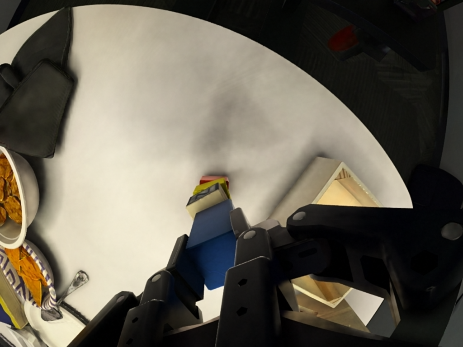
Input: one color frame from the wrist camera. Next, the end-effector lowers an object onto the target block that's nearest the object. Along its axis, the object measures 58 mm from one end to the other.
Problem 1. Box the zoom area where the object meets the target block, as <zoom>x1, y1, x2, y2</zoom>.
<zoom>140, 160, 260, 280</zoom>
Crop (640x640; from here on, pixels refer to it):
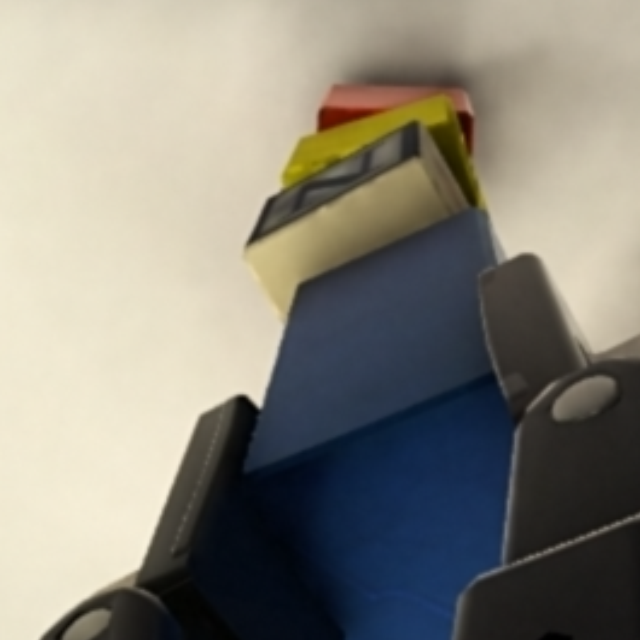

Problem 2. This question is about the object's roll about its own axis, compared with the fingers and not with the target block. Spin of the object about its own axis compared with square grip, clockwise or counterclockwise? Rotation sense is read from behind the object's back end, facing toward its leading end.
Clockwise

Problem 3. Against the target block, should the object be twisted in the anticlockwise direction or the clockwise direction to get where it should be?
anticlockwise

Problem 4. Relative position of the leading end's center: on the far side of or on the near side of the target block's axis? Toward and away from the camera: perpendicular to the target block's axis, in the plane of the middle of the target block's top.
Far side

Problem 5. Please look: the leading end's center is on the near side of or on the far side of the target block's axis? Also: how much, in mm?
5.5 mm to the far side

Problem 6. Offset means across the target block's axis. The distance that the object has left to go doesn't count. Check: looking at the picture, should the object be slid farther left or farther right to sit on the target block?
Farther left

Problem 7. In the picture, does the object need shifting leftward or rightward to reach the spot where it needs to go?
It needs shifting leftward.
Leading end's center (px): (428, 332)
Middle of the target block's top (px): (379, 291)
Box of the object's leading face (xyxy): [289, 200, 564, 453]
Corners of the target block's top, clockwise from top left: (235, 250), (421, 153), (521, 330), (341, 420)
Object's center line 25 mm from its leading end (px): (431, 406)
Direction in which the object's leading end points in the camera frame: [-0.06, -0.14, 0.99]
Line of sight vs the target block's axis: 19 degrees
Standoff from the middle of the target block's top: 1.3 mm
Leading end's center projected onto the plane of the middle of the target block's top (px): (428, 329)
